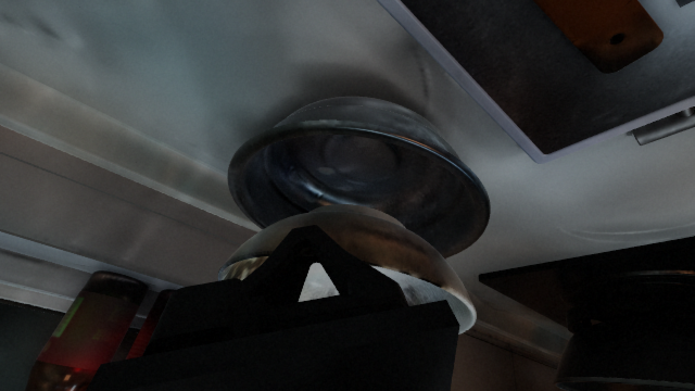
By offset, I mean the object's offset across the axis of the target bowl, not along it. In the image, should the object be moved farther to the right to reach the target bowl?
No
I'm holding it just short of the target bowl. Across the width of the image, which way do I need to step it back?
To the left.
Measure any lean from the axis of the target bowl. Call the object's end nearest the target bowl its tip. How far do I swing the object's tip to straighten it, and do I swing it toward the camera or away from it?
3°, toward the camera
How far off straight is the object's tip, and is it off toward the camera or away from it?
3°, away from the camera
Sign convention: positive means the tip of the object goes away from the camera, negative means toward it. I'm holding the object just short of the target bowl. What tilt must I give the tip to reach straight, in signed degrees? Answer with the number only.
-3
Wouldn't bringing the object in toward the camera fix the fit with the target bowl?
No
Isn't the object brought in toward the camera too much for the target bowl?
Yes
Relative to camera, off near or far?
Near
